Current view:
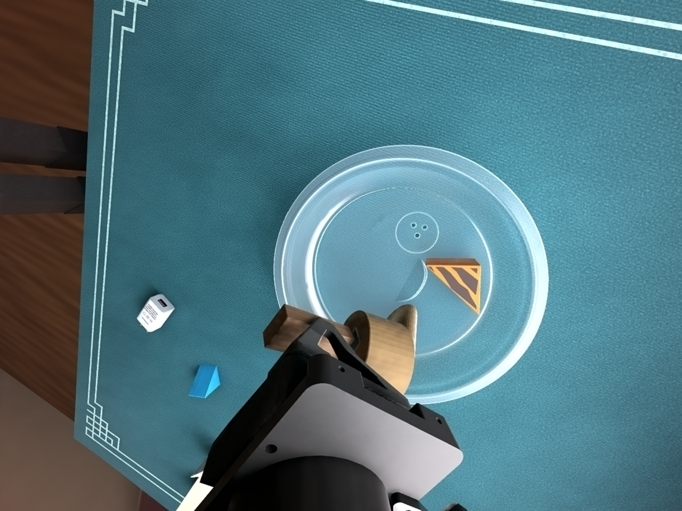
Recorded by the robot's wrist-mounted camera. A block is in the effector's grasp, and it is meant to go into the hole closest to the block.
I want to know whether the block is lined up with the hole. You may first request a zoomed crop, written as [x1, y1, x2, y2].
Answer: [270, 280, 400, 410]
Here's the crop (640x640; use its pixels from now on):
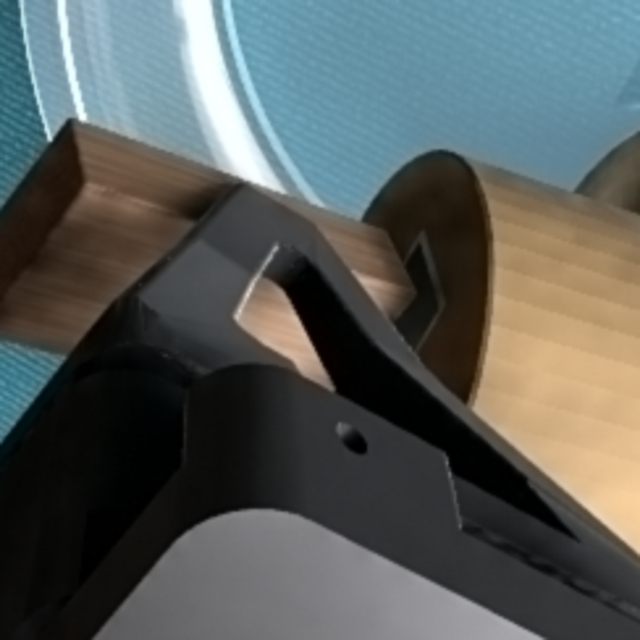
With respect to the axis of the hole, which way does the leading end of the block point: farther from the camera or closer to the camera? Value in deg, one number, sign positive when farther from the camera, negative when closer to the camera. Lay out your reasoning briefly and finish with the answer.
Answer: If it were straight, the block would be seen about 68° from end-on
It's seen about 50° from end-on
Its tail end leans 68 - 50 = 18° closer to the camera, so its leading end points farther from the camera
So: 18
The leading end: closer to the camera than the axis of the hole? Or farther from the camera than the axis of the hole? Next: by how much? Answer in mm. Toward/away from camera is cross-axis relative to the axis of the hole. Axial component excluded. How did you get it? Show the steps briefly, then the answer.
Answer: Leading end at (350, 323), hole at (387, 344)
Gap along the axis ≈ 6.8 mm
Pushed straight in, it lands at (389, 334)
Its miss has a component of 0.6 px farther from the camera
Scale that way ≈ 2.6 px/mm
Offset = 0.6 / 2.6 = 0.2 mm
So: farther, 0.2 mm
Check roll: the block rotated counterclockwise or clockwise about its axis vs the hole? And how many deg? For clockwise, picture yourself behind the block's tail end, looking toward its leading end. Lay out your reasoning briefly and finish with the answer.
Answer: Across its leading end, its midline runs from (299, 383) to (403, 261)
Matched to the hole, that would run from (299, 384) to (403, 260)
So it's rolled about 1° clockwise
So: clockwise, 1°
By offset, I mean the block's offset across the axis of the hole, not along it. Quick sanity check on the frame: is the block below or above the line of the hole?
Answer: Above
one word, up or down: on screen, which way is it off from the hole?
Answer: up
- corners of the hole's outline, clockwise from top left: (419, 239), (439, 308), (353, 453), (340, 377)
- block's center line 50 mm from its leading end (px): (79, 241)
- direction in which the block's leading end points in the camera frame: [0.73, 0.40, 0.54]
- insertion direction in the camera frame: [0.89, 0.35, 0.28]
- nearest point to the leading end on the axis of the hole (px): (348, 333)
